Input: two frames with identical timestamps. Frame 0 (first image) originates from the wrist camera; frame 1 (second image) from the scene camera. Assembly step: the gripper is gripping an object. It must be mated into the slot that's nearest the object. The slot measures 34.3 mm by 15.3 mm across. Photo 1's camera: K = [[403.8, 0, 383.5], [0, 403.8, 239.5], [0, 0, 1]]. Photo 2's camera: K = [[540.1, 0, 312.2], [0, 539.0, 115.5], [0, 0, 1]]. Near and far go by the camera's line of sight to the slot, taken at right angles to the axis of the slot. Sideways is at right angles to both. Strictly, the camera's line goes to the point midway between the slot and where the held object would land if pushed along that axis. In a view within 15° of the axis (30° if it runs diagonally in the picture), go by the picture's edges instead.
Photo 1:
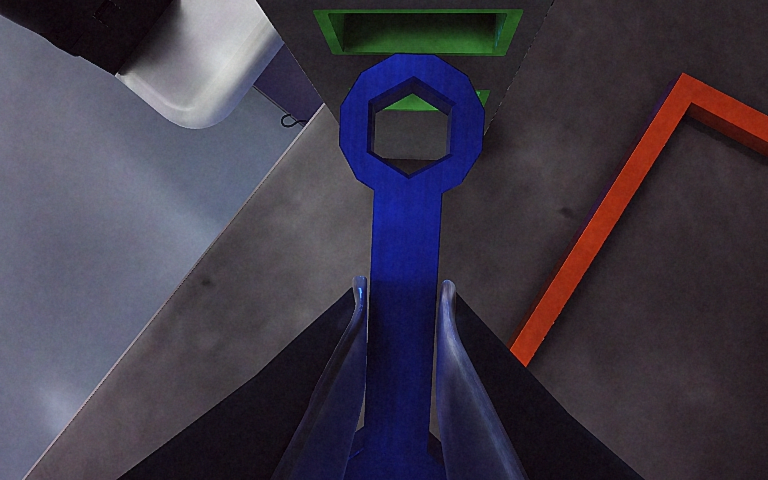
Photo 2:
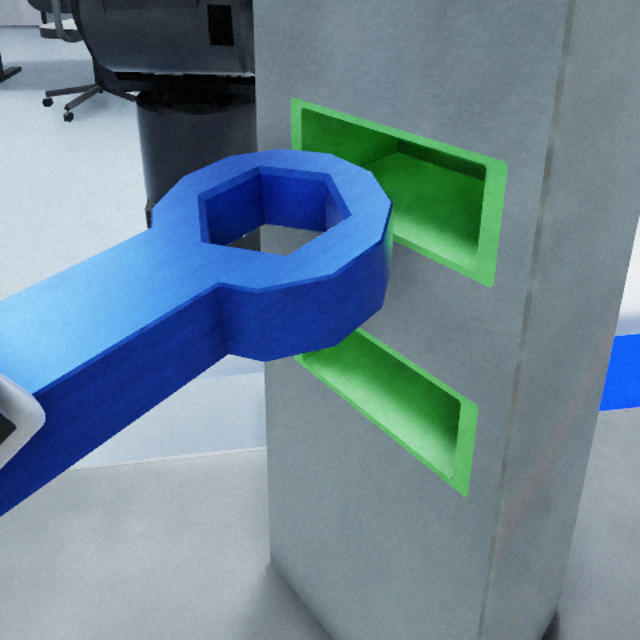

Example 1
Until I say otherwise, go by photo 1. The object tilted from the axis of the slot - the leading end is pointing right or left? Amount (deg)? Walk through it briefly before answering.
Leading end at (414, 61)
50 mm back along its center line: (402, 296)
If it were straight, that would be at (400, 301)
The difference has a component of 1.7 px right
At about 4.7 px/mm, that's 1.7 / 4.7 = 0.4 mm
Its tail end leans asin(0.4 / 50) = 0° that way
So: 0°
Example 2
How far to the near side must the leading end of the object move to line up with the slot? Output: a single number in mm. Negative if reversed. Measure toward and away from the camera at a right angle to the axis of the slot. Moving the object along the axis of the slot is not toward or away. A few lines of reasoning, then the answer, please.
Photo 1: leading end at (414, 61), slot at (416, 34)
Photo 2: leading end at (351, 192), slot at (377, 179)
Let g be the gap along the axis, d the offset away from photo 1's camera, and s the offset to the right in photo 1
s ≈ -0.1 mm
In photo 1 it looks 5.1 mm out along the axis: 0.88 g + 0.48 d = 5.1
In photo 2 it looks 0.1 mm across the axis (down is positive): 0.79 d + 0.62 s = 0.1
Solving: g = 5.7 mm, d = 0.2 mm
So: 0.2
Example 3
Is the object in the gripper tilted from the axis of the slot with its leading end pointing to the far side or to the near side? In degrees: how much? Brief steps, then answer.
Leading end at (414, 61)
50 mm back along its center line: (402, 296)
If it were straight, that would be at (400, 301)
The difference has a component of 3.2 px to the far side
At about 0.56 px/mm, that's 3.2 / 0.56 = 5.7 mm
Its tail end leans asin(5.7 / 50) = 7° that way, so its leading end points to the near side
So: 7° to the near side
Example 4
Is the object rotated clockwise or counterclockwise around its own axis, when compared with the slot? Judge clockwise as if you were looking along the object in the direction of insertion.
clockwise
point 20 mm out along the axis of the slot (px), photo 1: (410, 129)
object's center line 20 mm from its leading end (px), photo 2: (239, 258)
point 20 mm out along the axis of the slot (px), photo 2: (274, 224)
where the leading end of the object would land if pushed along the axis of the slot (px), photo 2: (377, 180)
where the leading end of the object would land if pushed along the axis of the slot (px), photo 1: (415, 35)
